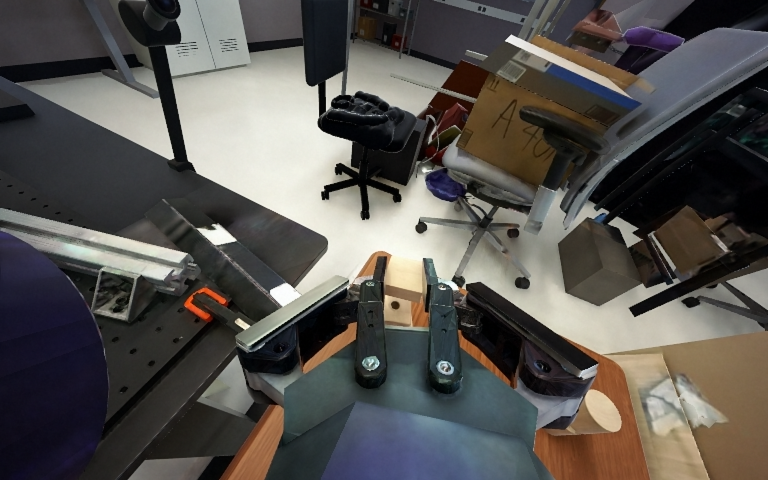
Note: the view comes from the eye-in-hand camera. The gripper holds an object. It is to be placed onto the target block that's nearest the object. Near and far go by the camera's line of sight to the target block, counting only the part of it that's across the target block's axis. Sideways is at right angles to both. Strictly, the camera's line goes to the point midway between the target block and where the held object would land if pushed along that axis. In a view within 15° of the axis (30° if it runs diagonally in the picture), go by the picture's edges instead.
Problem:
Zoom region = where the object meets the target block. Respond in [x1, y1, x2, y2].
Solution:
[350, 230, 460, 340]
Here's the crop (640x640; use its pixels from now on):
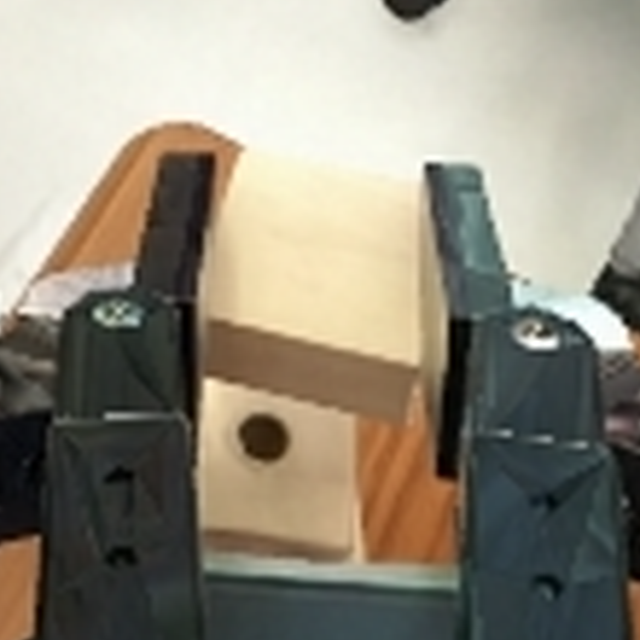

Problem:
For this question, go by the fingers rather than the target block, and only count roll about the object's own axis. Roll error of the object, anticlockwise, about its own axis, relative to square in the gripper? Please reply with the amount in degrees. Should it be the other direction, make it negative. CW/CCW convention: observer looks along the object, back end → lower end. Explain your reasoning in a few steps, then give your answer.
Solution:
Across its lower end, its midline runs from (214, 288) to (428, 337)
Square in the fingers, that would run from (210, 307) to (429, 318)
So it's rolled about 12° clockwise
Answer: -12

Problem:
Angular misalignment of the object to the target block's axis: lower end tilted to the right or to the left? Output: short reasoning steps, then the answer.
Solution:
Lower end at (319, 312)
10 mm back along its center line: (323, 267)
If it were straight, that would be at (337, 273)
The difference has a component of 15.3 px to the left
At about 7.7 px/mm, that's 15.3 / 7.7 = 2.0 mm
Its back end leans asin(2.0 / 10) = 12° that way, so its lower end points to the right
Answer: right

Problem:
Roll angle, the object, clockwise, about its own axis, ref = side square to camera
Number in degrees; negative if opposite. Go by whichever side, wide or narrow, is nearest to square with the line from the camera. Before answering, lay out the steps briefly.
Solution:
Across its lower end, its midline runs from (214, 288) to (428, 337)
Square to the camera, that would run from (211, 302) to (429, 323)
So it's rolled about 9° clockwise
Answer: 9

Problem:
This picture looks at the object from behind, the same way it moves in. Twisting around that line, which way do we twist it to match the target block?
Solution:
Counterclockwise.

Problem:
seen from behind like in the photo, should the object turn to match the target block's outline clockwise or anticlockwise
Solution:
anticlockwise

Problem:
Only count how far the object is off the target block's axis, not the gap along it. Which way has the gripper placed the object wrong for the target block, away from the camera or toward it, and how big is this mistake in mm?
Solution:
Away from the camera, 1.5 mm.

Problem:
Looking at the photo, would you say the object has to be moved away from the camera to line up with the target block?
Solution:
No

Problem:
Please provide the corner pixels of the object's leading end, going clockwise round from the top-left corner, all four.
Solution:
(242, 210), (445, 254), (408, 430), (183, 375)

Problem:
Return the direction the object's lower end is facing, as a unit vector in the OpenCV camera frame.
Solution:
[0.02, 0.72, 0.70]

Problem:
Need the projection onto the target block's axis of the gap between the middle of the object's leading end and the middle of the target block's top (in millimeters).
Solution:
34.8 mm

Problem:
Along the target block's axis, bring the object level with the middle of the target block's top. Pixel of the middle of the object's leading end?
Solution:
(267, 429)
